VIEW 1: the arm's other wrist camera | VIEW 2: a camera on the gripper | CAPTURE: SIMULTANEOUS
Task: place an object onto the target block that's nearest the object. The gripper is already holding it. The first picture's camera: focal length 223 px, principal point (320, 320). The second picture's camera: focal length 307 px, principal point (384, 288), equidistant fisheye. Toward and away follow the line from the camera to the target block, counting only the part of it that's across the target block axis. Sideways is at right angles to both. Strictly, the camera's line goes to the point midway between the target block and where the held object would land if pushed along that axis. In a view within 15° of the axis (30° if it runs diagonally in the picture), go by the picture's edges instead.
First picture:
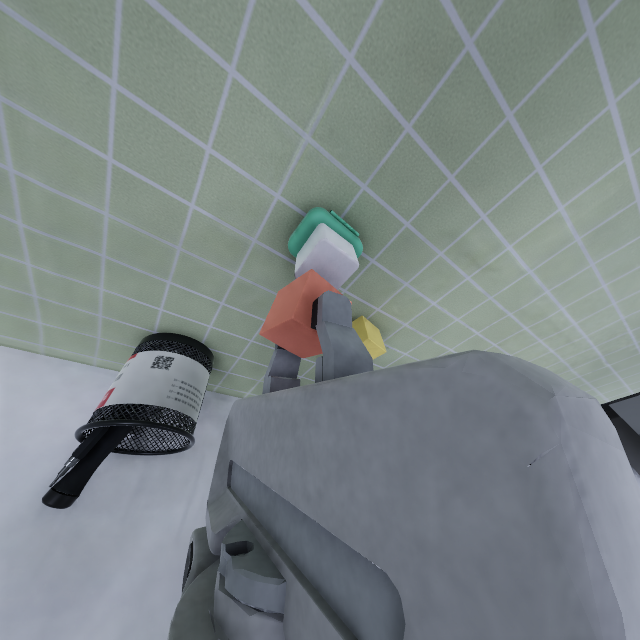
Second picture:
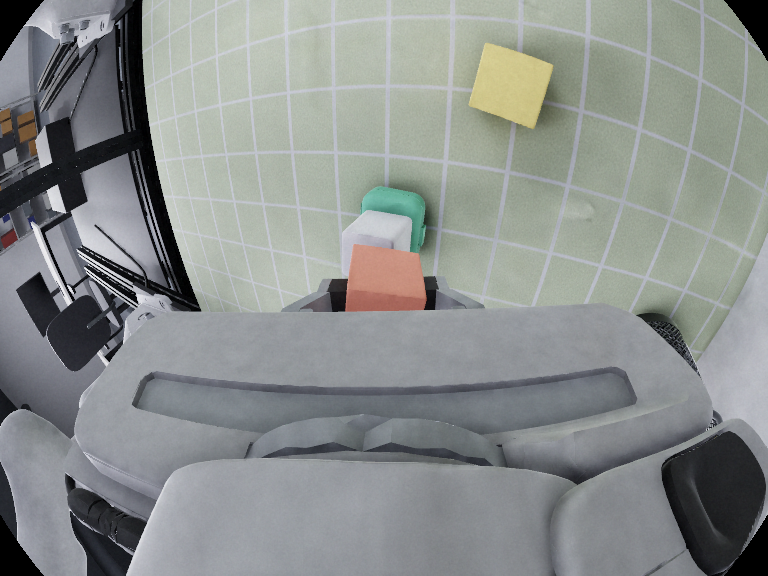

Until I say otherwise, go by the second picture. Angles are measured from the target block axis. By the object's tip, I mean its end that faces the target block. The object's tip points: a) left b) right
a

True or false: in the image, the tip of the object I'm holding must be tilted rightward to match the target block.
True

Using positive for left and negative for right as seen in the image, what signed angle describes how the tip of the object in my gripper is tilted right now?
21°

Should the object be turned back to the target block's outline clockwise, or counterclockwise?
counterclockwise

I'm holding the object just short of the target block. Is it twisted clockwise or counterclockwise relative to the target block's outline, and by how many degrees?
Clockwise, 8 degrees.

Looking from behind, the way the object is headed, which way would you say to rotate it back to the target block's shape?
Counterclockwise.

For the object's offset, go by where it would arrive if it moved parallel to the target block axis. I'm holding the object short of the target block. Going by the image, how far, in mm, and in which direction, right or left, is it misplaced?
12.5 mm, right

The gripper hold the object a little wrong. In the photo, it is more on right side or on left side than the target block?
Right side

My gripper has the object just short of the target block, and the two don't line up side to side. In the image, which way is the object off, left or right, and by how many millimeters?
Right, 12.5 mm

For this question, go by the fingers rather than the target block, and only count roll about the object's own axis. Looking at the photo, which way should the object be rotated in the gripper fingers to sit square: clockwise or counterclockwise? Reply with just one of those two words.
counterclockwise

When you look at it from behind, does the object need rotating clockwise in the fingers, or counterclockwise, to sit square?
counterclockwise

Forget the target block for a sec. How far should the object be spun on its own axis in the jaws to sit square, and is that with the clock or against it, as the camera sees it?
10 degrees against the clock
